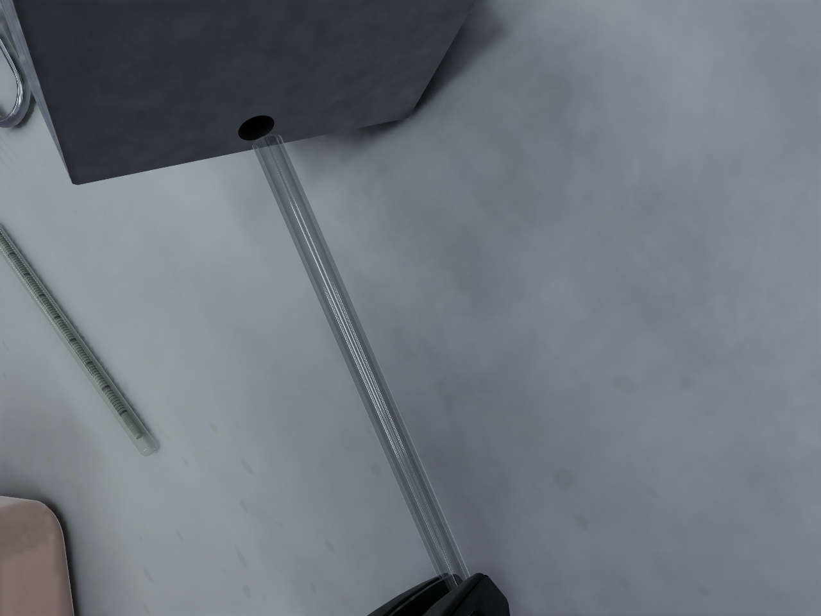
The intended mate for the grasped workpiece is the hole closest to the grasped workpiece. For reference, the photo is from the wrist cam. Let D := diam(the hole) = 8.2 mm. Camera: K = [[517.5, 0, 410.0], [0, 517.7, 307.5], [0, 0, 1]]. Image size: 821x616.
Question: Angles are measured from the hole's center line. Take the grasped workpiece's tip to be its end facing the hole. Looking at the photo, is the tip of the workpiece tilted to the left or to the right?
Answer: To the right.

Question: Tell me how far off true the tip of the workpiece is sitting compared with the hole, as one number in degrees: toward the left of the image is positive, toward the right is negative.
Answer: -4°

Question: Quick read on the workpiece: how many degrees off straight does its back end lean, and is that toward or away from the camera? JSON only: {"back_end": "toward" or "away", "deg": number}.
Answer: {"back_end": "away", "deg": 8}

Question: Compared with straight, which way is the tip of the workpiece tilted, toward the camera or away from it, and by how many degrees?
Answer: Toward the camera, 8°

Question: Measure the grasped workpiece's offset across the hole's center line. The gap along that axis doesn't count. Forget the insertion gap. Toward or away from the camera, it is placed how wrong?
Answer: Too far away from the camera

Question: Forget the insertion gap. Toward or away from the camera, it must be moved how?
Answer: Toward the camera
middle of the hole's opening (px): (256, 128)
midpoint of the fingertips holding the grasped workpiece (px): (449, 569)
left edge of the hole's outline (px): (239, 136)
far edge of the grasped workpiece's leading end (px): (269, 147)
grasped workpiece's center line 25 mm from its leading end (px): (311, 245)
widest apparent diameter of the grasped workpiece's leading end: 30 px
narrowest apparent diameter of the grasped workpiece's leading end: 12 px
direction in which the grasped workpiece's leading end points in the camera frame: [-0.40, -0.92, 0.02]
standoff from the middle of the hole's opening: 2.7 mm
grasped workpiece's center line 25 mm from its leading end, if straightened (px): (316, 238)
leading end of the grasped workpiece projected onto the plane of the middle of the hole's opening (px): (261, 131)
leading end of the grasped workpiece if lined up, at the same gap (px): (261, 138)
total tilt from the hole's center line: 9 deg
